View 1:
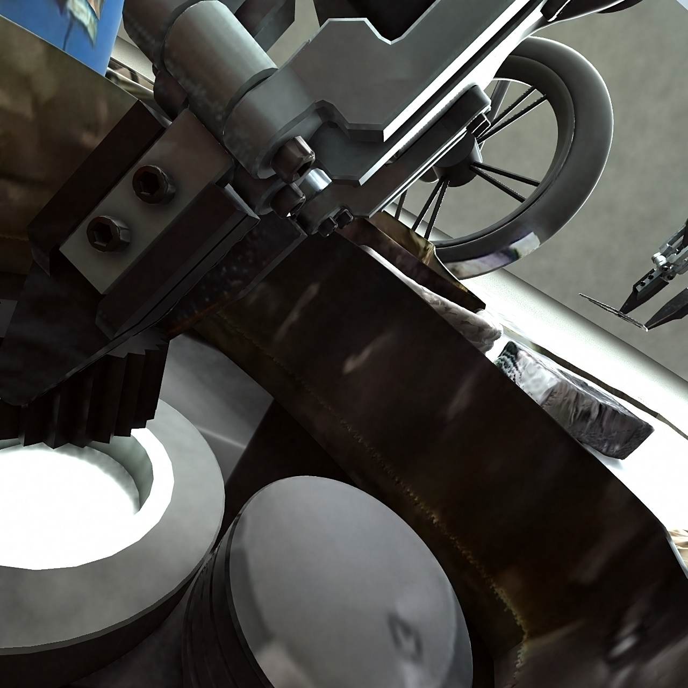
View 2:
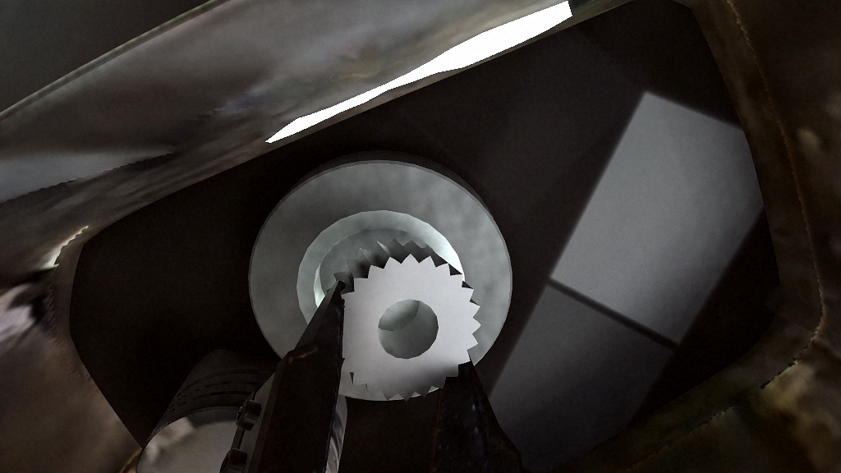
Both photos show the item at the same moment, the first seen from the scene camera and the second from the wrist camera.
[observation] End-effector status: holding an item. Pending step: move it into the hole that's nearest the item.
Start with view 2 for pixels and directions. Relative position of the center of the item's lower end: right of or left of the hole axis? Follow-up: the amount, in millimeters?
3.7 mm right
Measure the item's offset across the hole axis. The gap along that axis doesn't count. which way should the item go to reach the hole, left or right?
left
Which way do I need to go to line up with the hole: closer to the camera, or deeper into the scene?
Deeper into the scene.
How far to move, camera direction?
4.0 mm away from the camera.
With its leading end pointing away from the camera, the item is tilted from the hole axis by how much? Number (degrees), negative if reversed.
9
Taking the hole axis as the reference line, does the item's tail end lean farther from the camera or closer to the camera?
Closer
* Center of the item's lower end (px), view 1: [68, 403]
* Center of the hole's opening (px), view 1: [64, 468]
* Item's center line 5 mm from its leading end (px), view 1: [71, 385]
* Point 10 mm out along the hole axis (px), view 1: [75, 439]
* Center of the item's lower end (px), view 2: [392, 304]
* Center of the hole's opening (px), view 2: [381, 290]
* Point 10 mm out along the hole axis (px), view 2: [380, 304]
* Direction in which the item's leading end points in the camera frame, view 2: [-0.24, -0.18, 0.95]
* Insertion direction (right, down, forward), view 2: [-0.03, -0.33, 0.94]
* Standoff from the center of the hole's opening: 17.5 mm
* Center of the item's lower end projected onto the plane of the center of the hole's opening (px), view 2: [393, 280]
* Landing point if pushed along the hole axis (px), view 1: [50, 454]
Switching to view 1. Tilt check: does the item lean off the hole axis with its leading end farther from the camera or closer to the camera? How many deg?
11° closer
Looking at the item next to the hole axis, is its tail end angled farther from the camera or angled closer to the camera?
Farther
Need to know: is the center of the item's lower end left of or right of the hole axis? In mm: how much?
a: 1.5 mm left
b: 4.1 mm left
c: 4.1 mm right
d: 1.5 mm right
b
